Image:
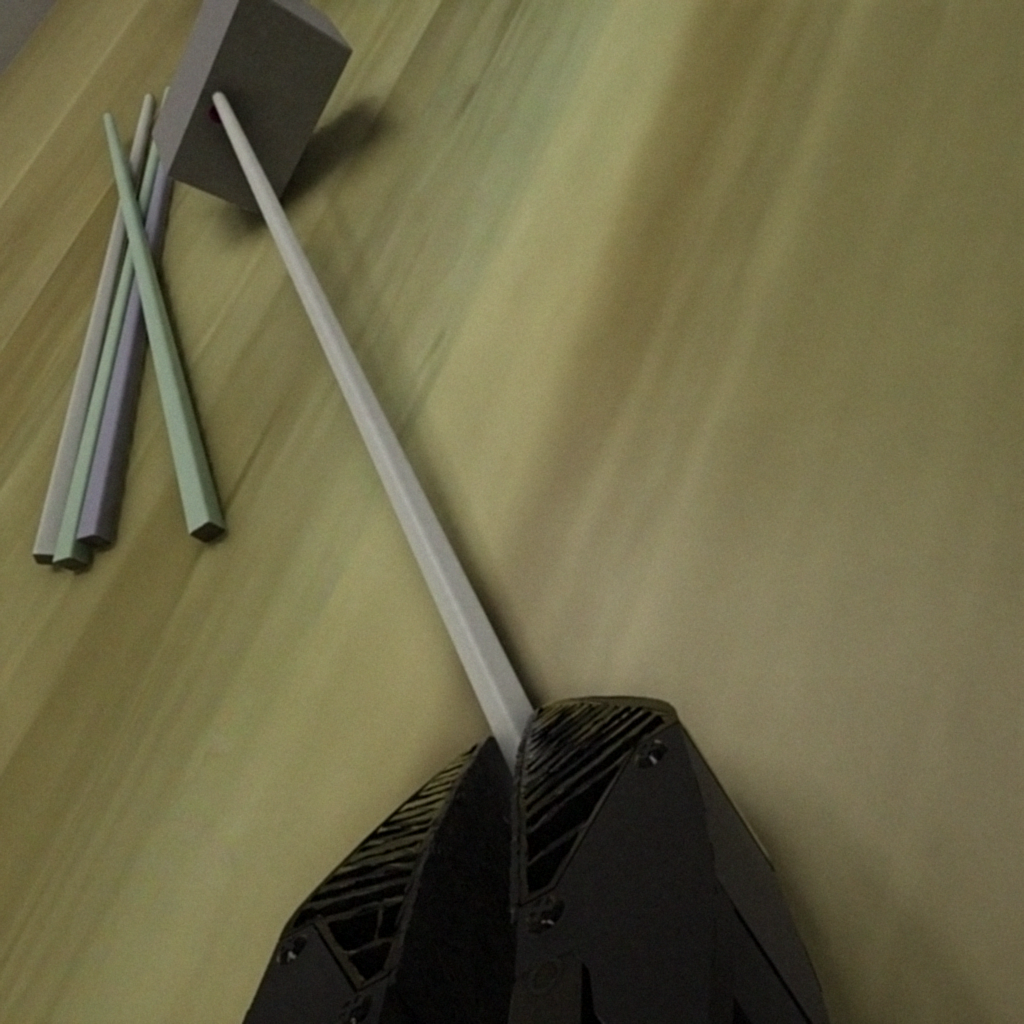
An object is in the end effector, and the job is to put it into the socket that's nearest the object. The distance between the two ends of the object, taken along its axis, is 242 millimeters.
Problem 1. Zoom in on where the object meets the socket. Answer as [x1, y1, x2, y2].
[160, 30, 290, 160]
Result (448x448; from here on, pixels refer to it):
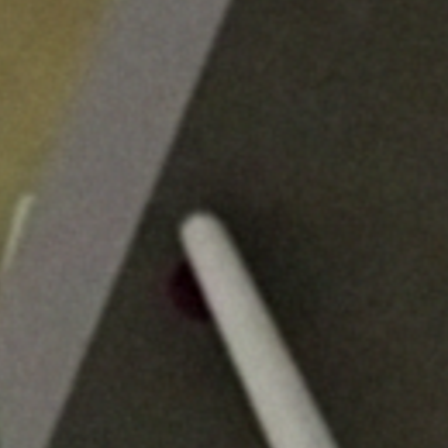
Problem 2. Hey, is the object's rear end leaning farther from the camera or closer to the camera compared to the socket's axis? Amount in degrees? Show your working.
If it were straight, the object would be seen about 23° from end-on
It's seen about 32° from end-on
Its rear end leans 32 - 23 = 9° farther from the camera, so its leading end points closer to the camera
So: 9° farther
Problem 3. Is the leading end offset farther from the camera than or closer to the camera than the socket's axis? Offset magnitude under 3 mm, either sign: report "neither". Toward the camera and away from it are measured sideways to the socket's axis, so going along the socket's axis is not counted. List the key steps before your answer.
Leading end at (201, 229), socket at (199, 290)
Gap along the axis ≈ 1.4 mm
Pushed straight in, it lands at (198, 223)
Its miss has a component of 63.5 px closer to the camera
Scale that way ≈ 11.58 px/mm
Offset = 63.5 / 11.58 = 5.5 mm
So: Closer
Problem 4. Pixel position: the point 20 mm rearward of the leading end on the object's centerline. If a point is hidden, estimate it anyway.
(262, 359)
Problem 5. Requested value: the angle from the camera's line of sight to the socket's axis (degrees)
24
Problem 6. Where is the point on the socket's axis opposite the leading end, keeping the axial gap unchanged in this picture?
(202, 296)
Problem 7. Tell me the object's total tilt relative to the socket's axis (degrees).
9
